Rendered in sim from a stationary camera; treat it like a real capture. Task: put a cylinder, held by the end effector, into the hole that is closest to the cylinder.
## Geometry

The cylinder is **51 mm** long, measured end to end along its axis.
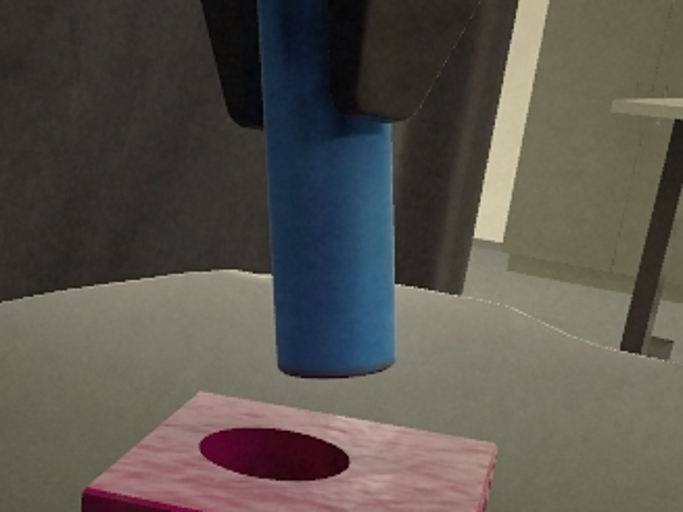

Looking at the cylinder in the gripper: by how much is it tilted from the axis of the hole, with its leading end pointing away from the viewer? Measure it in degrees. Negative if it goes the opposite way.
-3.7
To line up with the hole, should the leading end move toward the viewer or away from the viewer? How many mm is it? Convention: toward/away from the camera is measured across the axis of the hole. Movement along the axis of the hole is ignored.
Toward, 6.0 mm
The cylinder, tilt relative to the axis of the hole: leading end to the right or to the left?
Right
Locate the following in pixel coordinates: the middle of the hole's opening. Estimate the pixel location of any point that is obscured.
(274, 452)
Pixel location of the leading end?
(337, 367)
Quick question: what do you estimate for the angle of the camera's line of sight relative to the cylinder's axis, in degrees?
78.9°
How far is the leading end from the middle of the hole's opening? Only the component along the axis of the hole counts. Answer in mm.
11.2 mm
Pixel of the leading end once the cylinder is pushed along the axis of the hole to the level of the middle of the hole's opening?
(326, 445)
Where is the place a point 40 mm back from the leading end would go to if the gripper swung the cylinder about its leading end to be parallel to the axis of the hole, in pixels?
(382, 52)
